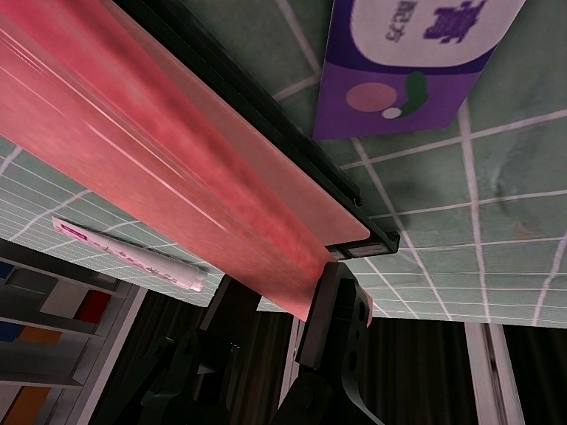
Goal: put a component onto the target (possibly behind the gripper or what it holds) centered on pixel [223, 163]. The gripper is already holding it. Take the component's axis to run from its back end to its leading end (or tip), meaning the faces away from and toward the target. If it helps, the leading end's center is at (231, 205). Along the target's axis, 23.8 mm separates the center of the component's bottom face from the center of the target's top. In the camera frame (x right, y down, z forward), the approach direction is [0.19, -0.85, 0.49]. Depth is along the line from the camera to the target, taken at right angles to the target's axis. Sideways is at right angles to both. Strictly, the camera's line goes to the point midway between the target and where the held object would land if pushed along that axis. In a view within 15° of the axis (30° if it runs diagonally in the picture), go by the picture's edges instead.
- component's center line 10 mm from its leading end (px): (220, 228)
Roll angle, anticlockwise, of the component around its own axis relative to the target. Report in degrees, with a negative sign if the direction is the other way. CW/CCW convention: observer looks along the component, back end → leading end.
-10
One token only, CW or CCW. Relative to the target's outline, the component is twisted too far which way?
CW
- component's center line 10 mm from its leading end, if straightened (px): (223, 229)
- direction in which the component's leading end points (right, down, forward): [0.29, -0.82, 0.49]
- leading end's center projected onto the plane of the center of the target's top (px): (248, 156)
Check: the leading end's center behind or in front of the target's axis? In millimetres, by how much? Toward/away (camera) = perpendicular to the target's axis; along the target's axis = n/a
in front, 11 mm
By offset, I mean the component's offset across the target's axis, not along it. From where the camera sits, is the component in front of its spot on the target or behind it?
in front
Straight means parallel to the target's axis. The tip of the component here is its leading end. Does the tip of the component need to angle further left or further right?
Further left
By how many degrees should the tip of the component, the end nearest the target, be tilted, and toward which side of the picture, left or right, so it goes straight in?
6° to the left
